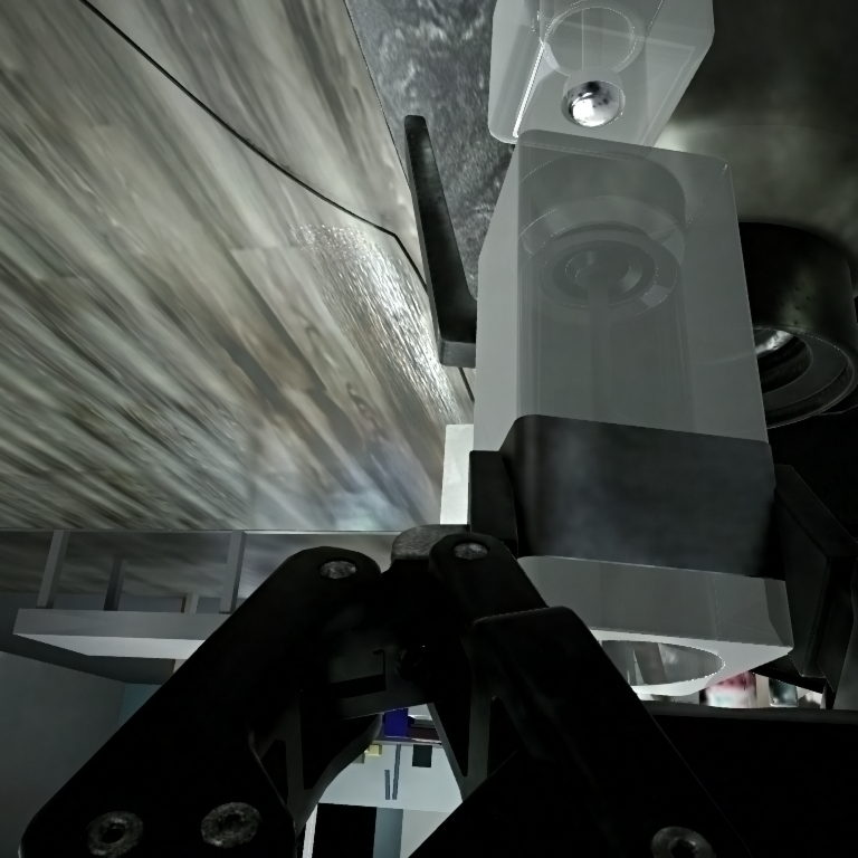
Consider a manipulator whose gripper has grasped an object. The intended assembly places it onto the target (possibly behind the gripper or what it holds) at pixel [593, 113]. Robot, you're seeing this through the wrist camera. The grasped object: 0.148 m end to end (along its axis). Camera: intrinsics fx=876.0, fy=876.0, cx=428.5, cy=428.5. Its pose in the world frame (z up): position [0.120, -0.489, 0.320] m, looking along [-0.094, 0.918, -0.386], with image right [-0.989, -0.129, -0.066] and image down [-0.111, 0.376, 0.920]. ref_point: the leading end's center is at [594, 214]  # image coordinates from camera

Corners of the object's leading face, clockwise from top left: [521, 124], [735, 157], [652, 285], [476, 261]
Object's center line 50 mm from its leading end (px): [602, 400]
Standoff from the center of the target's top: 34.2 mm
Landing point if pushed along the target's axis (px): [593, 101]
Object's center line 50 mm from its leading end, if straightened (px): [596, 407]
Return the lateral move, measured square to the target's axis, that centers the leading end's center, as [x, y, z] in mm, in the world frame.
[-1.2, 4.3, 0.0]
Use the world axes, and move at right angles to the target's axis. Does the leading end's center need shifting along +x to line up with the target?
No
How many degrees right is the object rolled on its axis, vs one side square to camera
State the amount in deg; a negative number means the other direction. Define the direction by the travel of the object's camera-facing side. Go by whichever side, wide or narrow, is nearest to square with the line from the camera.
20
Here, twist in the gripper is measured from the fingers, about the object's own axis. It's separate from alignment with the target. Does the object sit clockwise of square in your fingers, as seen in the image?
Yes
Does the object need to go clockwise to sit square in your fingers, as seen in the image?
No
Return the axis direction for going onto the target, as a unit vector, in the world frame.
[0.00, 0.00, -1.00]
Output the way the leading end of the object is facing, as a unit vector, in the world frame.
[0.01, 0.07, -1.00]
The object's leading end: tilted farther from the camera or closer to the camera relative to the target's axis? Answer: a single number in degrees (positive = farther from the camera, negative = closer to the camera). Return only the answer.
4
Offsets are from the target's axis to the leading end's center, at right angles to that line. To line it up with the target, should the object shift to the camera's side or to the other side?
the other side
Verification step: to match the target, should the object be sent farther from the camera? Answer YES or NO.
YES
